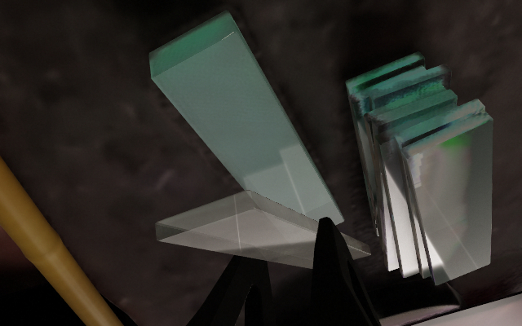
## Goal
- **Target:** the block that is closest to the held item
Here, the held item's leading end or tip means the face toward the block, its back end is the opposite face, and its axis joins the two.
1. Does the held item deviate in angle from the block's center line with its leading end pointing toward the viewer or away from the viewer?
toward

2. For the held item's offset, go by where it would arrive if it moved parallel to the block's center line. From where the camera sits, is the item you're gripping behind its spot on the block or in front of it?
Behind

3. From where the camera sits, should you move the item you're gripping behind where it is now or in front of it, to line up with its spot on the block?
In front

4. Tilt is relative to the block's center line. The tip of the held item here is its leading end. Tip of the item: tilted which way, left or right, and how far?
7° to the right

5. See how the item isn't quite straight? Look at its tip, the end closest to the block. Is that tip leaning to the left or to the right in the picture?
Right

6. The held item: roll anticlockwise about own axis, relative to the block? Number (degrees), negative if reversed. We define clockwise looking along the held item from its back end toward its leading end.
7
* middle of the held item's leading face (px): (292, 236)
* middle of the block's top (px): (270, 166)
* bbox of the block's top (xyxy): [148, 28, 346, 246]
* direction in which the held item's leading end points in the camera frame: [-0.19, -0.91, 0.38]

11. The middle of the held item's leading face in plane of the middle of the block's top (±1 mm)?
no
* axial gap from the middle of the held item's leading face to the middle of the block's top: 32.0 mm
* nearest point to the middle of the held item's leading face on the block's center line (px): (293, 230)
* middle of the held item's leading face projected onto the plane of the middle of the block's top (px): (270, 172)
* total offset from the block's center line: 3.7 mm
